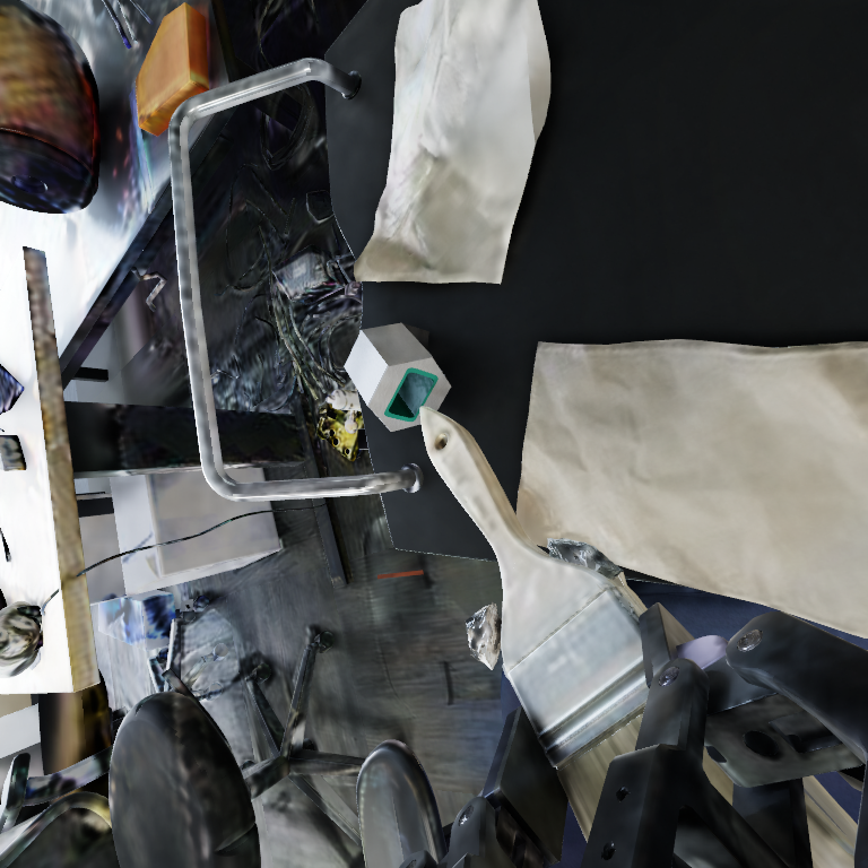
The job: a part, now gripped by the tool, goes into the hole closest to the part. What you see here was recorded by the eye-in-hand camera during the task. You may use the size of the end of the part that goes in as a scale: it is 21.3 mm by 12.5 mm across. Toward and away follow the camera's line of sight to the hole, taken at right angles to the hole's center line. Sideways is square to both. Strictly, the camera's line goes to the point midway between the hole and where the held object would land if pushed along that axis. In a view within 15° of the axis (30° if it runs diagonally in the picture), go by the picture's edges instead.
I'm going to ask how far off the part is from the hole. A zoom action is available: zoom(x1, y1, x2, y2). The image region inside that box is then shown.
zoom(360, 320, 570, 530)
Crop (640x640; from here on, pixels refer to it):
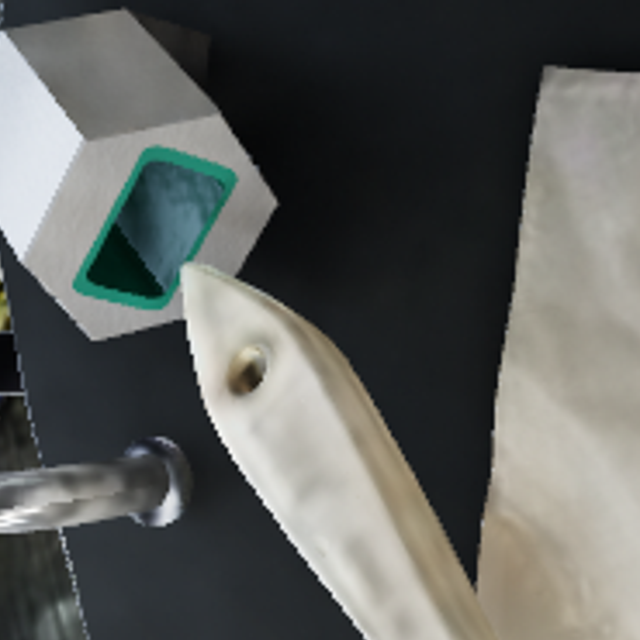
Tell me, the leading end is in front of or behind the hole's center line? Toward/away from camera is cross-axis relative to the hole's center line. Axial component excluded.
behind
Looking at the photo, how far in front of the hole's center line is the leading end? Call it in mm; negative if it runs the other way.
-4.5
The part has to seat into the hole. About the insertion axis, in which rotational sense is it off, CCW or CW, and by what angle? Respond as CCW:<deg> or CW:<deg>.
CW:10
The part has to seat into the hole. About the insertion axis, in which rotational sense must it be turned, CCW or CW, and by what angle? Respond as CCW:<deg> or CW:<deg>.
CCW:10
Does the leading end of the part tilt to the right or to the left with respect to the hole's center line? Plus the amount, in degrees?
3° right
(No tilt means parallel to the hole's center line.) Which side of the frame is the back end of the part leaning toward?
Left
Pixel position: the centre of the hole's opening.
(155, 231)
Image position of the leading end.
(206, 274)
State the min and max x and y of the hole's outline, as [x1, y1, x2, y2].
[81, 156, 229, 301]
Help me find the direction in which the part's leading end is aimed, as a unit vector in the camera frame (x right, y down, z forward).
[-0.38, -0.61, 0.69]
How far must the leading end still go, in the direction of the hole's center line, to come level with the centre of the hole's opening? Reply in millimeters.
12.1 mm
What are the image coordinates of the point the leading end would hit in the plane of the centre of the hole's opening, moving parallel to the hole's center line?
(178, 238)
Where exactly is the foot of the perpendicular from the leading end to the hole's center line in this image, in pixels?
(182, 268)
